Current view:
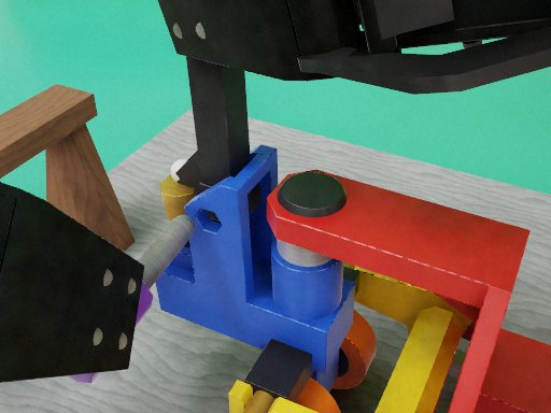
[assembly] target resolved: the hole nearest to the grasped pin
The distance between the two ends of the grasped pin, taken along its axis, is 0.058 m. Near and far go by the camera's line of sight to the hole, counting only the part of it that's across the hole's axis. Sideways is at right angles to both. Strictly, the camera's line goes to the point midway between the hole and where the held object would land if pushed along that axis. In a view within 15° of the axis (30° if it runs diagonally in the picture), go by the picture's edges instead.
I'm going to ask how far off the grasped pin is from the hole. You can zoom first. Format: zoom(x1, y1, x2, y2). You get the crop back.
zoom(100, 170, 240, 310)
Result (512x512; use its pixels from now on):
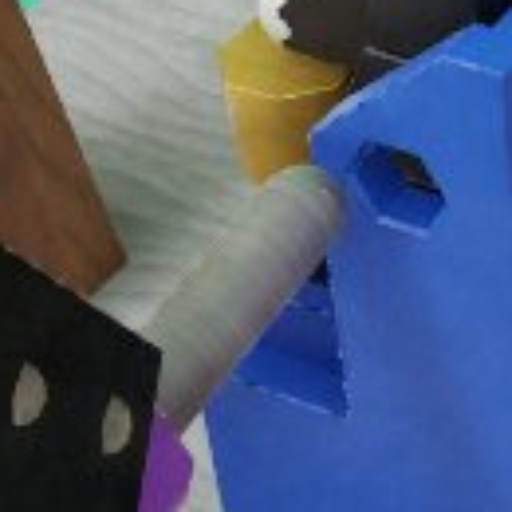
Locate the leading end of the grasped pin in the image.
(318, 190)
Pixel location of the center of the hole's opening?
(397, 188)
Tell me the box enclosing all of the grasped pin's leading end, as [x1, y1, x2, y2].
[283, 158, 354, 222]
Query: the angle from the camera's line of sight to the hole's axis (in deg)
51
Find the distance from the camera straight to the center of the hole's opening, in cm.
19.7 cm
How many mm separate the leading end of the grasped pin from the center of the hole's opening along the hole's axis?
3.5 mm
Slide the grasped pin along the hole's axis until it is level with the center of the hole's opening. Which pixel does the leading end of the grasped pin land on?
(341, 167)
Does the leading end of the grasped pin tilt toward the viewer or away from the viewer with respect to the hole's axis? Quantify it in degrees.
2° toward
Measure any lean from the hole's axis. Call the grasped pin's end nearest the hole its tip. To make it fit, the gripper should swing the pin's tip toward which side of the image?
Right
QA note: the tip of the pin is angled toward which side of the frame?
Left
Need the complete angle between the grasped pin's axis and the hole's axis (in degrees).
4
